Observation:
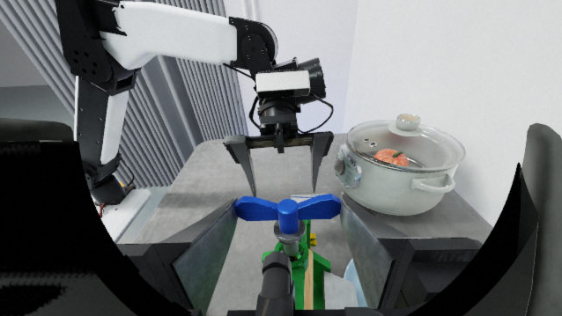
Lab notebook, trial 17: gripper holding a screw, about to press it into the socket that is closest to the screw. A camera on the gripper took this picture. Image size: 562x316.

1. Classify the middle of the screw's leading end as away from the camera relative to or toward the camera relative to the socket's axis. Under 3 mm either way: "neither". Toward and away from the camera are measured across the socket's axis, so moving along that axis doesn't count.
neither

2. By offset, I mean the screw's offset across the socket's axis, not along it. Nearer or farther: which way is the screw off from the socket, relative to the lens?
Nearer
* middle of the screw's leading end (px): (291, 250)
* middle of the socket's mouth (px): (291, 250)
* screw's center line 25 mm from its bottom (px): (289, 231)
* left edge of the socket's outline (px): (279, 251)
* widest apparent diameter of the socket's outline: 23 px
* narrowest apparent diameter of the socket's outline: 21 px
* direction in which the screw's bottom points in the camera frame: [0.04, 0.80, 0.60]
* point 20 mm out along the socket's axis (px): (290, 236)
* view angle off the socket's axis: 33°
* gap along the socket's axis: 2.7 mm
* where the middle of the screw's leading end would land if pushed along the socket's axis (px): (291, 252)
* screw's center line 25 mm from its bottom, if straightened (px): (290, 232)
